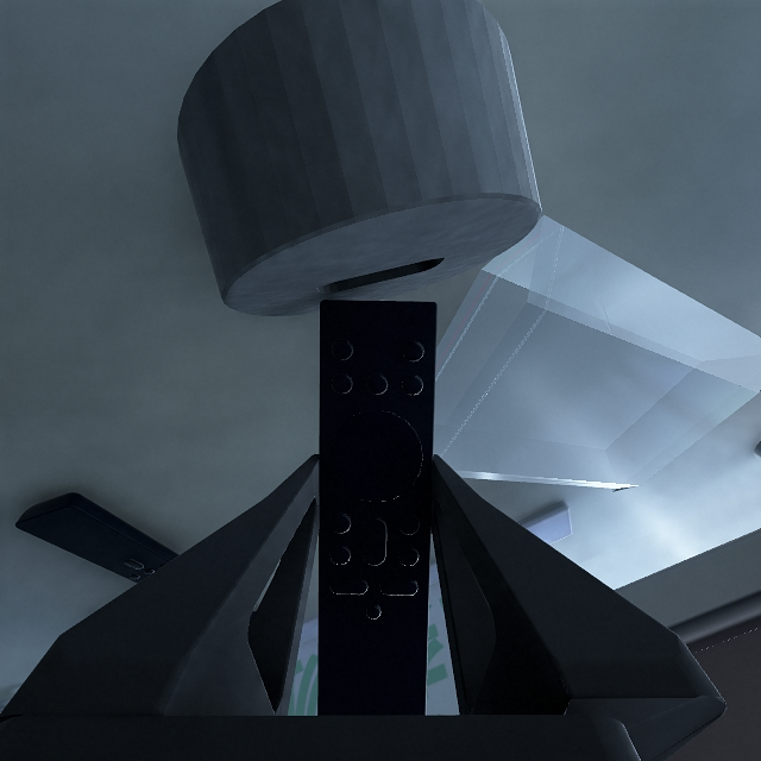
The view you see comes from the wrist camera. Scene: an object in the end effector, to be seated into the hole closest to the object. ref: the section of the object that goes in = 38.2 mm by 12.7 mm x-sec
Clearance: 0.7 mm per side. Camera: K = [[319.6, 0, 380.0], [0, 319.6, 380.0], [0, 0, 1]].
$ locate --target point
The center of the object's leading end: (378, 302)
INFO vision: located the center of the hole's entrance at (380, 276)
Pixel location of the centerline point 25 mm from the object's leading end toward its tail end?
(377, 376)
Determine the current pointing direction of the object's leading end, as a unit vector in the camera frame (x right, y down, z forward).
[0.02, -1.00, -0.08]
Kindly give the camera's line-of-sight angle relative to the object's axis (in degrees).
80.7
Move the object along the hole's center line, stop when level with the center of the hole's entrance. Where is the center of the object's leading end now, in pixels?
(374, 283)
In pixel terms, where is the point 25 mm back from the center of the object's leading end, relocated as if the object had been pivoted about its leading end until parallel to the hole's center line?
(396, 374)
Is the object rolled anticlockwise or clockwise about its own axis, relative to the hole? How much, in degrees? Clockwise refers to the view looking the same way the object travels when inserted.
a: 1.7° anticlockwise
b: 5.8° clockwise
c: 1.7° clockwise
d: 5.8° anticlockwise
d
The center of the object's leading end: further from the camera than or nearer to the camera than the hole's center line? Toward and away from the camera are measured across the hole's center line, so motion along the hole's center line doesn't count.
further
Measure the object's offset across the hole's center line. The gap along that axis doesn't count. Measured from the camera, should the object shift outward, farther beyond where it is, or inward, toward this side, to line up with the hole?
Inward
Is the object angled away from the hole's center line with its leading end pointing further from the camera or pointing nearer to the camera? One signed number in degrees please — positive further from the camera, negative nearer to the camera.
1.4
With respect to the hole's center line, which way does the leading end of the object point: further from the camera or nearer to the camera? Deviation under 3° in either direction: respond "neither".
neither
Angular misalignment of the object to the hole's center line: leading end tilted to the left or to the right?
right
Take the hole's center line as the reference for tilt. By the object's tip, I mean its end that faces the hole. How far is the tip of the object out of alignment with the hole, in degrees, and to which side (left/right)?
15.2 degrees, right
